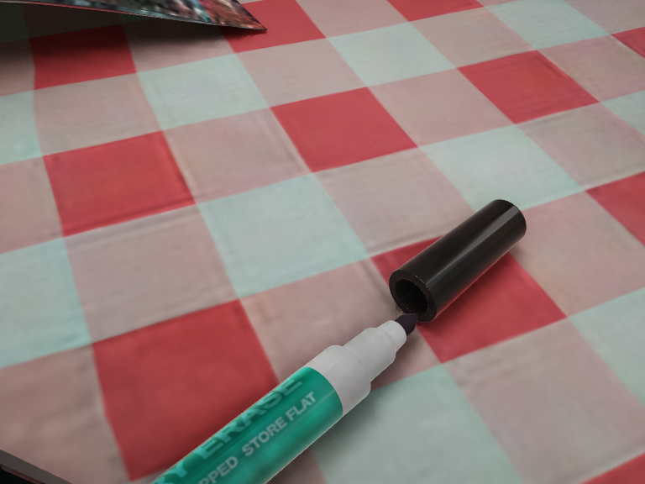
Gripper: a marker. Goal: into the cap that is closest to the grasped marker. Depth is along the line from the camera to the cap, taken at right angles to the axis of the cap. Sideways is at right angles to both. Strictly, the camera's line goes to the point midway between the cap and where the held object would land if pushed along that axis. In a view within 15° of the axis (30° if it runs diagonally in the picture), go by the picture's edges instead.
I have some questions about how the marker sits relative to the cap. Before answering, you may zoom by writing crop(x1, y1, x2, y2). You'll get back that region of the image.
crop(340, 240, 480, 380)
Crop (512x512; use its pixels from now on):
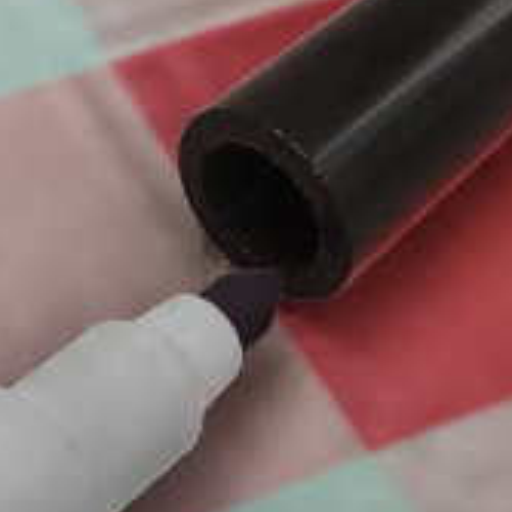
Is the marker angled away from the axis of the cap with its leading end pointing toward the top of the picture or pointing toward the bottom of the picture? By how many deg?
down, 1 deg
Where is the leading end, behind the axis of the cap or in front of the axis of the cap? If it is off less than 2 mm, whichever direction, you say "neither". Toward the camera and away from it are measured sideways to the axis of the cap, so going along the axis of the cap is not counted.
neither
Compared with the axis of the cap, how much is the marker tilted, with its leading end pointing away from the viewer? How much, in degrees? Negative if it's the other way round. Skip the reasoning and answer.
+4
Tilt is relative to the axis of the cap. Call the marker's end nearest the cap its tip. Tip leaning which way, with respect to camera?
Away from the camera.
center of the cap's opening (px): [259, 208]
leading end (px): [278, 275]
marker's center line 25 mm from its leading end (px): [44, 466]
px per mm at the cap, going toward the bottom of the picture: 13.9
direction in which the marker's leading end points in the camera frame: [0.70, -0.44, 0.56]
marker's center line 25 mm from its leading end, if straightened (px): [37, 478]
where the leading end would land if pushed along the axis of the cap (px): [301, 256]
